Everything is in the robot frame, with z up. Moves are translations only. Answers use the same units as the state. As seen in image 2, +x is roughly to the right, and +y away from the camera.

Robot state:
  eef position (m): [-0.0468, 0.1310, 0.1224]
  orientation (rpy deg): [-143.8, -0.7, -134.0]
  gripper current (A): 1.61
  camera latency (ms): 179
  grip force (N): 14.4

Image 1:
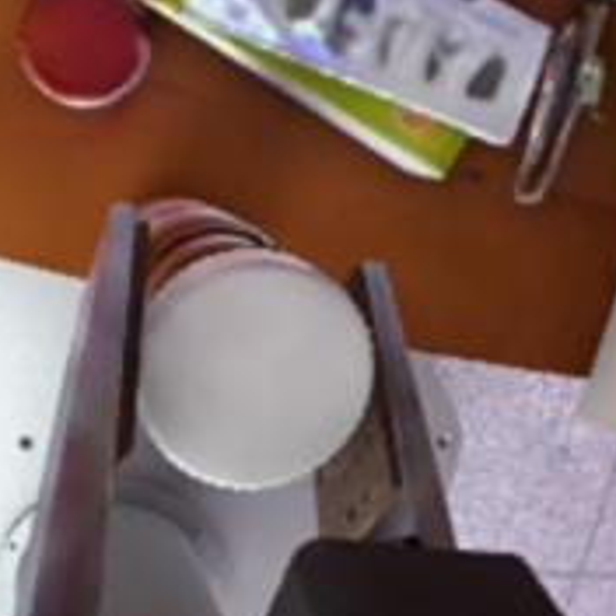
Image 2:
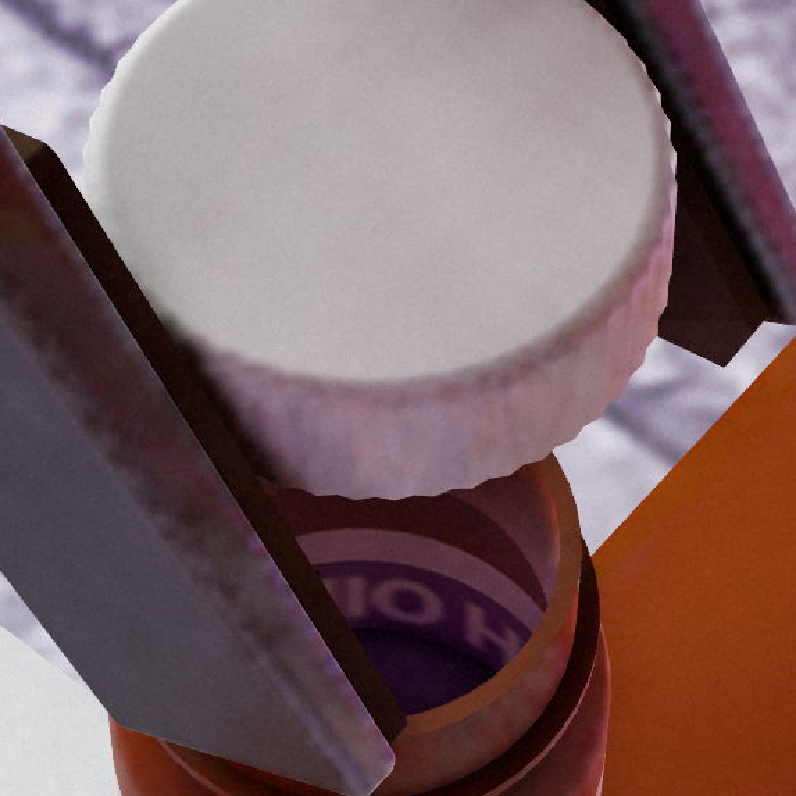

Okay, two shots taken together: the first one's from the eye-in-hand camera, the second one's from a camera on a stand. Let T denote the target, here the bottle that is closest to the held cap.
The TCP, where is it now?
[-0.0468, 0.1310, 0.1224]
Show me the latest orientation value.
[-143.8, -0.7, -134.0]
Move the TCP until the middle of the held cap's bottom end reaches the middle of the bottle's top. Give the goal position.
[-0.0486, 0.1278, 0.0919]
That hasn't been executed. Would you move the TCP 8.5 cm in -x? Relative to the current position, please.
[-0.0850, 0.0000, 0.0000]
